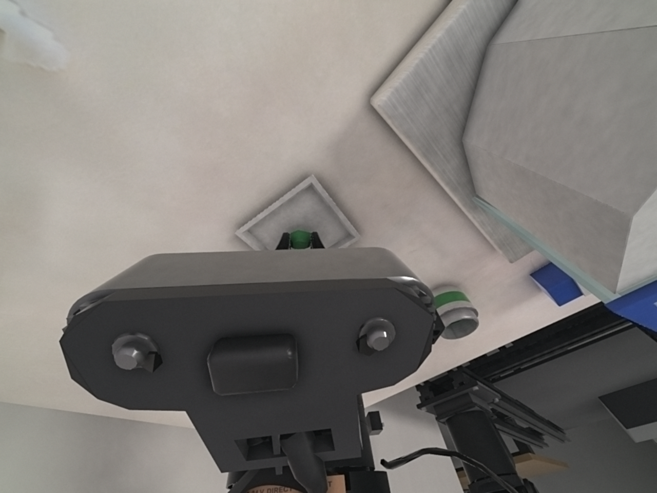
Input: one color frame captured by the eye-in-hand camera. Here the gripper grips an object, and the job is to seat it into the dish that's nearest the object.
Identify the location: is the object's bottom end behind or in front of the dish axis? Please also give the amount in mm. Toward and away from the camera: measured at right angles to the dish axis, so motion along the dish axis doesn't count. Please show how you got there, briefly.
Leading end at (300, 235), dish at (300, 235)
Gap along the axis ≈ 4.6 mm
Pushed straight in, it lands at (300, 232)
Its miss has a component of 2.9 px toward the viewer
Scale that way ≈ 0.94 px/mm
Offset = 2.9 / 0.94 = 3.1 mm
Final answer: 3.1 mm in front

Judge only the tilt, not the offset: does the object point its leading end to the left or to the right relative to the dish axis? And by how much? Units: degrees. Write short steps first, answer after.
Leading end at (300, 235)
10 mm back along its center line: (300, 243)
If it were straight, that would be at (300, 242)
The difference has a component of 0.0 px to the right
At about 1.21 px/mm, that's 0.0 / 1.21 = 0.0 mm
Its rear end leans asin(0.0 / 10) = 0° that way
Final answer: 0°

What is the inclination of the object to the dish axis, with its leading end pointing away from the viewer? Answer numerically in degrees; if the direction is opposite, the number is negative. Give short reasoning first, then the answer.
Leading end at (300, 235)
10 mm back along its center line: (300, 243)
If it were straight, that would be at (300, 242)
The difference has a component of 0.8 px away from the viewer
At about 0.97 px/mm, that's 0.8 / 0.97 = 0.8 mm
Its rear end leans asin(0.8 / 10) = 5° that way, so its leading end points toward the viewer
Final answer: -5

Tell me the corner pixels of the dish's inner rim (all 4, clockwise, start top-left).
(241, 233), (311, 182), (355, 237), (291, 275)

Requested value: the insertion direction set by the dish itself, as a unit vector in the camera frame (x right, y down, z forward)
[-0.09, -0.60, 0.79]

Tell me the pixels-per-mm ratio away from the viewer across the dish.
0.9

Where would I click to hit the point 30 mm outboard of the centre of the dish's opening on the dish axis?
(300, 257)

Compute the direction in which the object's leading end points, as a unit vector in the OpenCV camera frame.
[-0.09, -0.67, 0.74]
